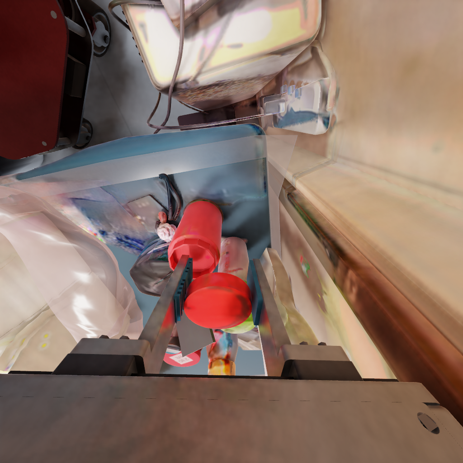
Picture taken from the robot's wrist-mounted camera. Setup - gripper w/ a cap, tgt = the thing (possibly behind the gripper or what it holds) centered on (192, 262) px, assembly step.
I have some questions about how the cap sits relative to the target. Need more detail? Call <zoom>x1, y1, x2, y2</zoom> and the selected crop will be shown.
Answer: <zoom>150, 210, 300, 360</zoom>
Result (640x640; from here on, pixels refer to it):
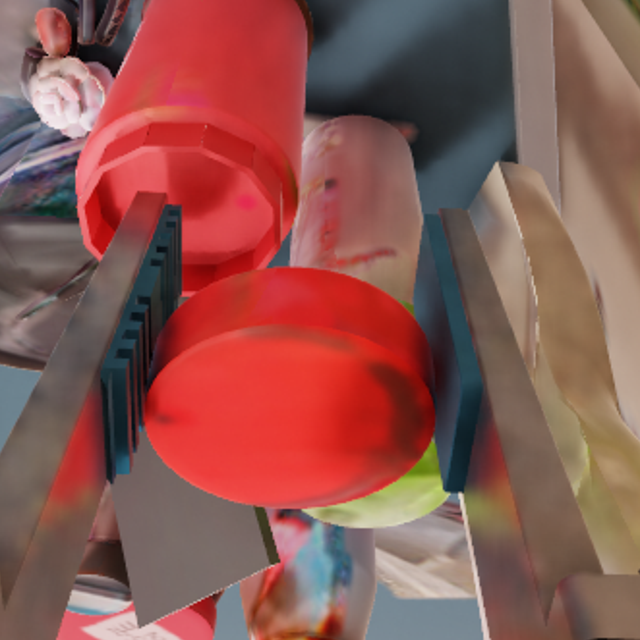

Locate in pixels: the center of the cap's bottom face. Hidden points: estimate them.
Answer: (294, 365)

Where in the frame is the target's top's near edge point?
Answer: (188, 145)

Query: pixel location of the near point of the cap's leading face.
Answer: (315, 264)

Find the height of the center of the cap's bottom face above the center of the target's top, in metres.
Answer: 0.0310

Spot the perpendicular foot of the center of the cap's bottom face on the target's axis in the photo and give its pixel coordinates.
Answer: (151, 351)

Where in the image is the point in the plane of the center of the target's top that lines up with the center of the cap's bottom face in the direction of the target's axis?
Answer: (299, 240)

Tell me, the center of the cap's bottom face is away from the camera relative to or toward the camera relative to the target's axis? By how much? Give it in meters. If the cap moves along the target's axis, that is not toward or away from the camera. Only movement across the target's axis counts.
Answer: 0.0001 m away

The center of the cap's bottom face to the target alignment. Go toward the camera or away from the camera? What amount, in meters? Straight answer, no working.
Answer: 0.0001 m toward
